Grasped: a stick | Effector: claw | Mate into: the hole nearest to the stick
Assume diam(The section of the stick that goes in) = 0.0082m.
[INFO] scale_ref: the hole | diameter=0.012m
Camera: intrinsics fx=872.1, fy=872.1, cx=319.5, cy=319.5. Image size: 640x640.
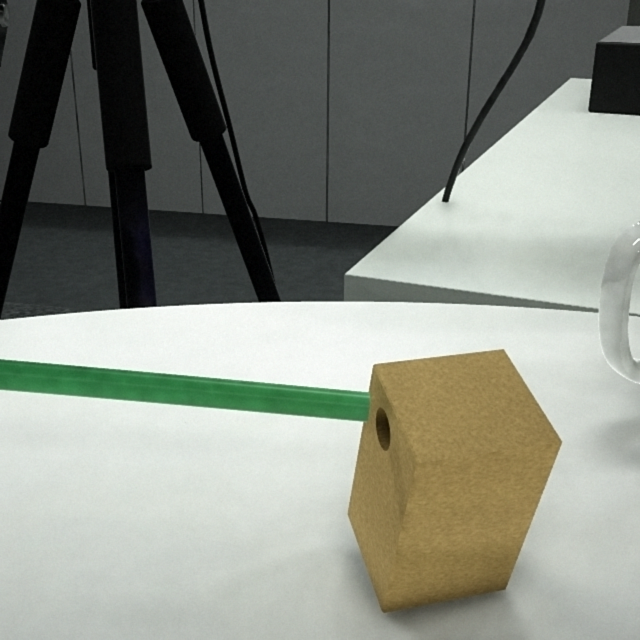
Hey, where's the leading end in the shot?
(368, 407)

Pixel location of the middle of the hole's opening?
(382, 429)

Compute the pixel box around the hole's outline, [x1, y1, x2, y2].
[375, 407, 390, 451]

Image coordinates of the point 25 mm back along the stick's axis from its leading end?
(274, 399)

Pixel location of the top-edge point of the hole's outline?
(379, 407)

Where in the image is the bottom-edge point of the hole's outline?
(386, 451)

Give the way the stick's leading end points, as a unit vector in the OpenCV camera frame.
[1.00, 0.09, 0.05]

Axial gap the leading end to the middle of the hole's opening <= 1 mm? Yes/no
no

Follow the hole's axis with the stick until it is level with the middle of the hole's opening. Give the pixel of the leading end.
(384, 405)

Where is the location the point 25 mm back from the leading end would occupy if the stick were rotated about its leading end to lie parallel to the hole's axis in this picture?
(276, 418)

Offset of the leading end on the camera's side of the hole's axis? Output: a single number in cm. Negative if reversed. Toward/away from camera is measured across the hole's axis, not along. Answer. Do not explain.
0.41

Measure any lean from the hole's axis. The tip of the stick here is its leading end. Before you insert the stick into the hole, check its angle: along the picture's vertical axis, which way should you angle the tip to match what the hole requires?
Up

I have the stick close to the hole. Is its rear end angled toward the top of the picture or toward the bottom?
Top

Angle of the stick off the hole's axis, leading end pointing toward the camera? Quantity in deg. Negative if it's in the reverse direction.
10.7
